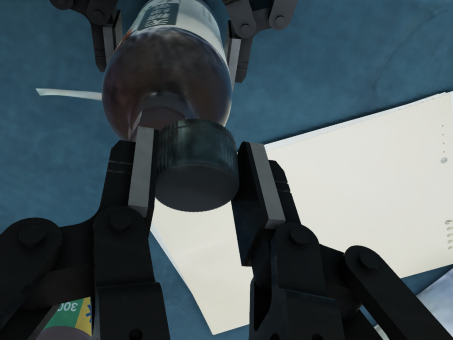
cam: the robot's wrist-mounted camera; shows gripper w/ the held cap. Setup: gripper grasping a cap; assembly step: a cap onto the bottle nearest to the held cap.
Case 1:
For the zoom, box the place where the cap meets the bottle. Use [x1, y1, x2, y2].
[70, 20, 330, 280]
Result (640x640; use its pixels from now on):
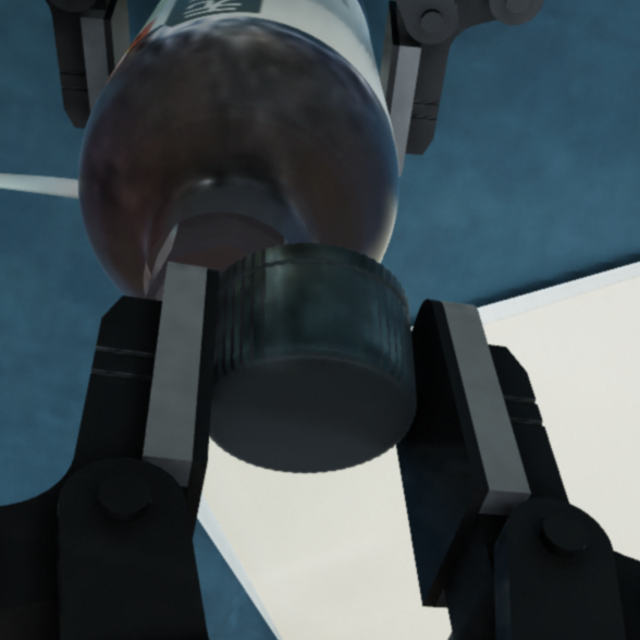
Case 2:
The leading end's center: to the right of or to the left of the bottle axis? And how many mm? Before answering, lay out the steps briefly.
Leading end at (307, 313), bottle at (221, 305)
Gap along the axis ≈ 15.6 mm
Pushed straight on, it lands at (307, 267)
Its miss has a component of 81.8 px to the right
Scale that way ≈ 6.29 px/mm
Offset = 81.8 / 6.29 = 13.0 mm
=> right, 13.0 mm
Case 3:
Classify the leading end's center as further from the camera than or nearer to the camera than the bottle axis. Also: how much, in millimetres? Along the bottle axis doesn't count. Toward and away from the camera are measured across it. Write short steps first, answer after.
Leading end at (307, 313), bottle at (221, 305)
Gap along the axis ≈ 15.6 mm
Pushed straight on, it lands at (307, 267)
Its miss has a component of 46.9 px nearer to the camera
Scale that way ≈ 5.59 px/mm
Offset = 46.9 / 5.59 = 8.4 mm
=> nearer, 8.4 mm
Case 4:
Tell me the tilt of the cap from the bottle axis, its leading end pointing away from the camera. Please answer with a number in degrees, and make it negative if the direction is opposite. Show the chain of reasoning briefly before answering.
If it were straight, the cap would be seen about 28° from end-on
It's seen about 49° from end-on
Its back end leans 49 - 28 = 21° further from the camera, so its leading end points nearer to the camera
=> -21
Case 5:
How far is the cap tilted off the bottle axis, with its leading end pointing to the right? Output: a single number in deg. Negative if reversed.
-3
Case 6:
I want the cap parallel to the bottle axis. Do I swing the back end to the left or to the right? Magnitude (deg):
left, 3 deg
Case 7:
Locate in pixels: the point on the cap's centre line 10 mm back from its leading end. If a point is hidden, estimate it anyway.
(307, 368)
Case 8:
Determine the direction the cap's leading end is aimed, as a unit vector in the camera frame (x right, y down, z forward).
[-0.06, -0.79, 0.61]
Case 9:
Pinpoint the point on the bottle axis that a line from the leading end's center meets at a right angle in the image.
(213, 354)
